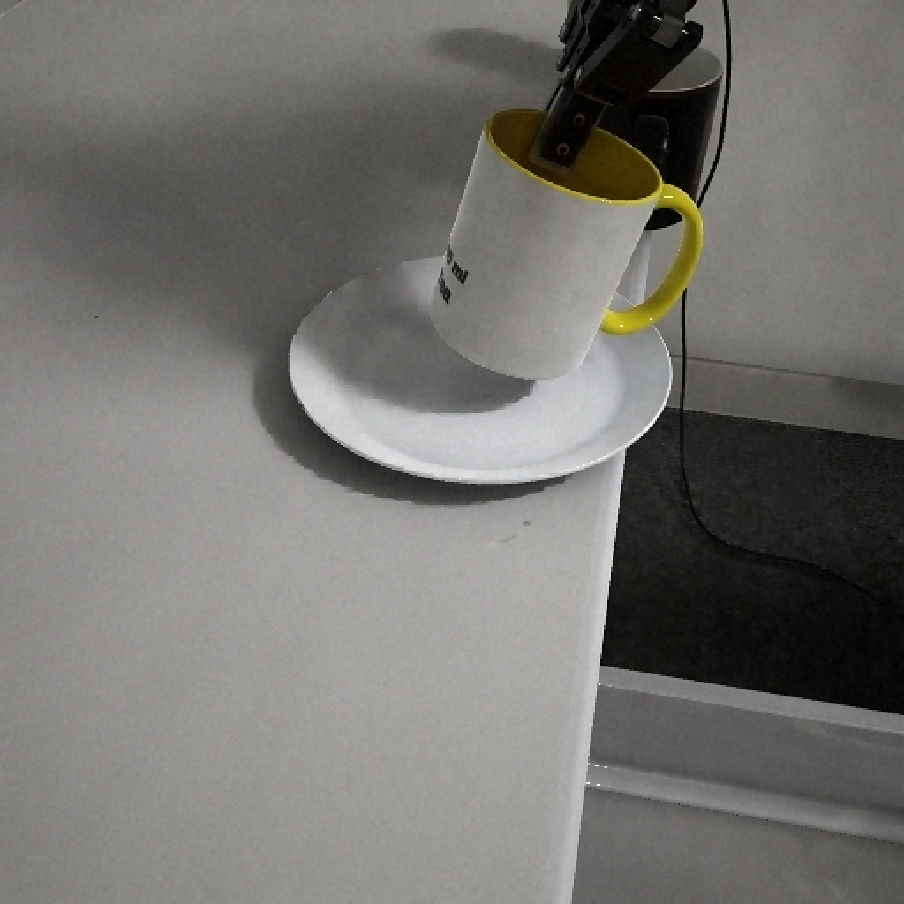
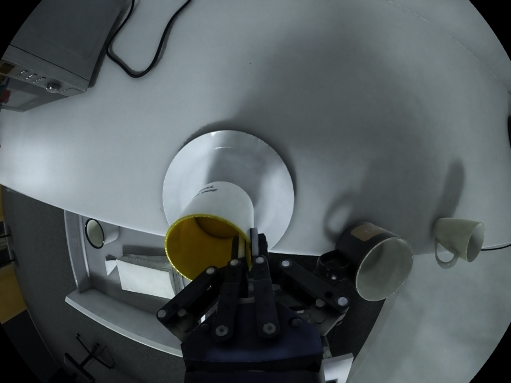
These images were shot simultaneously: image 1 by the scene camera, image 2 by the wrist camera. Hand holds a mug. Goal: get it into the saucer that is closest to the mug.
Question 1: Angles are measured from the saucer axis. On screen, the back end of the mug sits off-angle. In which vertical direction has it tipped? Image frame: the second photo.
Down
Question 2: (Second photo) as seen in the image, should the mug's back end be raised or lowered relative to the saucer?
it should be raised.
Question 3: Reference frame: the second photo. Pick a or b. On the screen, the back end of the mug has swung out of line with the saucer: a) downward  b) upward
a
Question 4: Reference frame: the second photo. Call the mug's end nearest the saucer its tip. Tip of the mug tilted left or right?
Left
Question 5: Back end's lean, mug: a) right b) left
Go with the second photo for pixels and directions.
a
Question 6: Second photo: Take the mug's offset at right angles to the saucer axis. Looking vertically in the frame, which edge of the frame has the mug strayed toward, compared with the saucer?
The bottom edge
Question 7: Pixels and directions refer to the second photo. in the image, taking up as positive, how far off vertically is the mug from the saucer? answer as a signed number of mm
-12.2 mm
